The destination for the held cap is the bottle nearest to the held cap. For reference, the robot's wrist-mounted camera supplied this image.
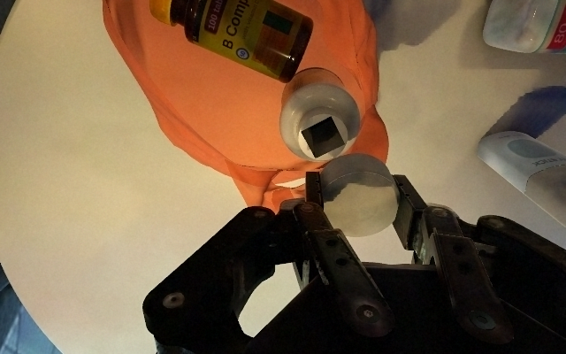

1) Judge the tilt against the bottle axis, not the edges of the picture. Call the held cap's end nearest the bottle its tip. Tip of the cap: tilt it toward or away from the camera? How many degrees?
Away, 3.6°
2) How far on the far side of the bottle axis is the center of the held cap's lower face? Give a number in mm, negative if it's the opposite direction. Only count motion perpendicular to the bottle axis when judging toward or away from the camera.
13.7
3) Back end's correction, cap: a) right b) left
a
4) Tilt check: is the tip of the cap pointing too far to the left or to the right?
right
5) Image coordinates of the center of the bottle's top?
[323, 138]
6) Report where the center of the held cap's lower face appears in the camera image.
[354, 185]
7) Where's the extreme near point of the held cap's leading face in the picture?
[345, 154]
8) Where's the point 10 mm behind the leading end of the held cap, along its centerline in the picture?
[356, 196]
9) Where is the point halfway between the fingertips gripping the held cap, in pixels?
[352, 189]
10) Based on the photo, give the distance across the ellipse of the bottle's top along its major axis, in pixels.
50
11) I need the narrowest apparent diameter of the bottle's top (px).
45
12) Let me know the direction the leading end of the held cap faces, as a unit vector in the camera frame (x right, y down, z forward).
[0.06, -0.54, 0.84]
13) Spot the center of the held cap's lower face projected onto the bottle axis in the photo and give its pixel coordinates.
[330, 168]
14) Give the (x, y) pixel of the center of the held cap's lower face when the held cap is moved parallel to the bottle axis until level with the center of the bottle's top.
[342, 152]
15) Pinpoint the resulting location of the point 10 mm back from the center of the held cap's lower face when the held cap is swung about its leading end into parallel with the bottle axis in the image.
[357, 194]
